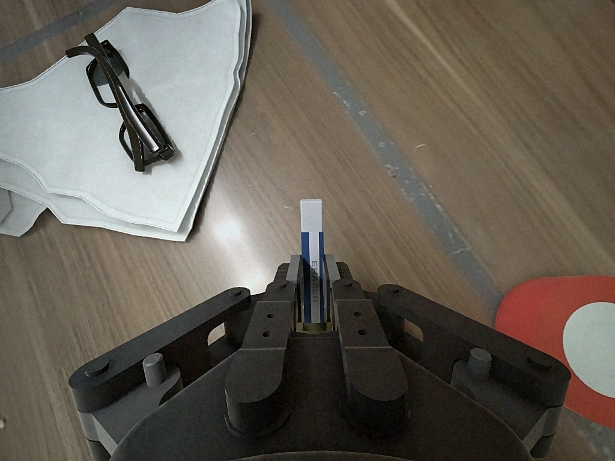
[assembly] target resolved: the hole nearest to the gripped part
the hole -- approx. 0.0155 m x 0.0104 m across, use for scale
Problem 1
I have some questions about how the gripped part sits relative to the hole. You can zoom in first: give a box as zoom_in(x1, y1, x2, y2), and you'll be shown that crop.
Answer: zoom_in(230, 230, 350, 350)
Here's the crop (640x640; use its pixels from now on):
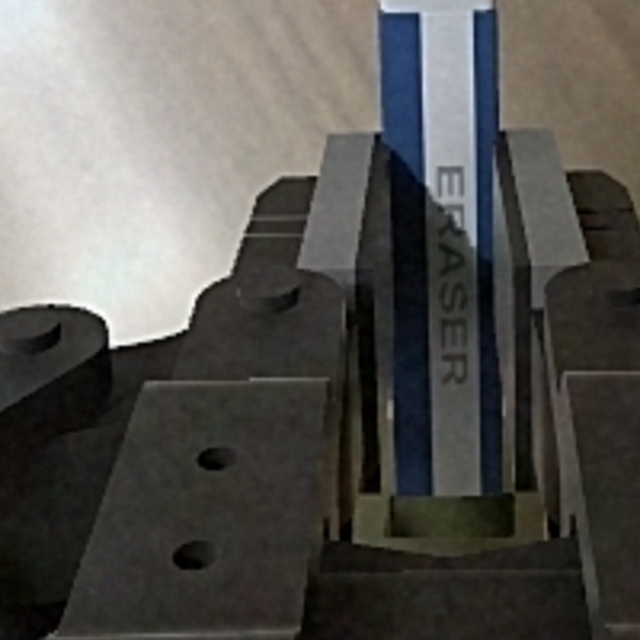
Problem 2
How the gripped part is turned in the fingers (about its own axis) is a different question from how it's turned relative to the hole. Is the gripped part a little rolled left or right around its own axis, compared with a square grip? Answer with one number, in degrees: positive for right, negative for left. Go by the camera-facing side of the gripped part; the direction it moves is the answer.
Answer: 1
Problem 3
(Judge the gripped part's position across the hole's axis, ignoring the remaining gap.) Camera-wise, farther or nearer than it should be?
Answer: Nearer
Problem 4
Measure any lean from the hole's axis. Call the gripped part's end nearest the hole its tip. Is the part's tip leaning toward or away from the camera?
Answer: It's leaning away from the camera.
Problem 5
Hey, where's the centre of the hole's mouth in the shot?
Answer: (450, 514)
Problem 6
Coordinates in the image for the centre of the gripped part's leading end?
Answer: (448, 479)
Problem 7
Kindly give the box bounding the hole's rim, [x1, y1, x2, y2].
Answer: [382, 492, 514, 538]
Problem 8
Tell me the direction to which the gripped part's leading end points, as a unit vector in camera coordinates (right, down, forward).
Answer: [0.03, 0.96, 0.27]
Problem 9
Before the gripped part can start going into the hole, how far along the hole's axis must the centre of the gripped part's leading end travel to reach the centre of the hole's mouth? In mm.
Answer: 7 mm
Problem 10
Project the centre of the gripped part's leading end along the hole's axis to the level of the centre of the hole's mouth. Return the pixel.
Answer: (451, 535)
